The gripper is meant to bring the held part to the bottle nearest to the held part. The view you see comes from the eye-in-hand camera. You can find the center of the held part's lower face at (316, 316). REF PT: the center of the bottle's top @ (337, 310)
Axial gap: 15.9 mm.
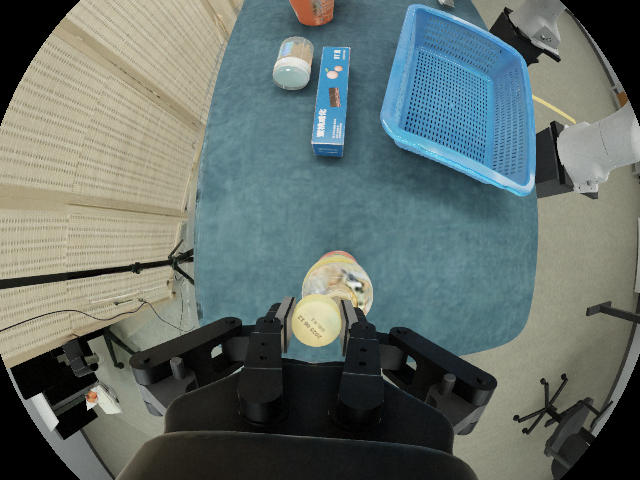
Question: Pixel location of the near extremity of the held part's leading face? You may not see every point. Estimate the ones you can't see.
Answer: (319, 294)
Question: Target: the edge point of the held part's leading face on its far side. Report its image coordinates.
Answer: (314, 337)
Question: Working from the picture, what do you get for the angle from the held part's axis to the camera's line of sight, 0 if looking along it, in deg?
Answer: 19°
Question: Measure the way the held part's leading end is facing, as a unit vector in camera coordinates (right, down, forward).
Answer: [0.01, 0.00, 1.00]
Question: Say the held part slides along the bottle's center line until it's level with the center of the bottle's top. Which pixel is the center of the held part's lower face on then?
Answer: (318, 309)
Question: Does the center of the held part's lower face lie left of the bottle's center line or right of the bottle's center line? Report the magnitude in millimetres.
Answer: left, 13.4 mm
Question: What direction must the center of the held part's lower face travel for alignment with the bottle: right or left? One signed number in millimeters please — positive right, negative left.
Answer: 13.4
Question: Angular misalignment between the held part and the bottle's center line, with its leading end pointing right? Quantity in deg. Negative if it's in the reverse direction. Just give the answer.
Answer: -4
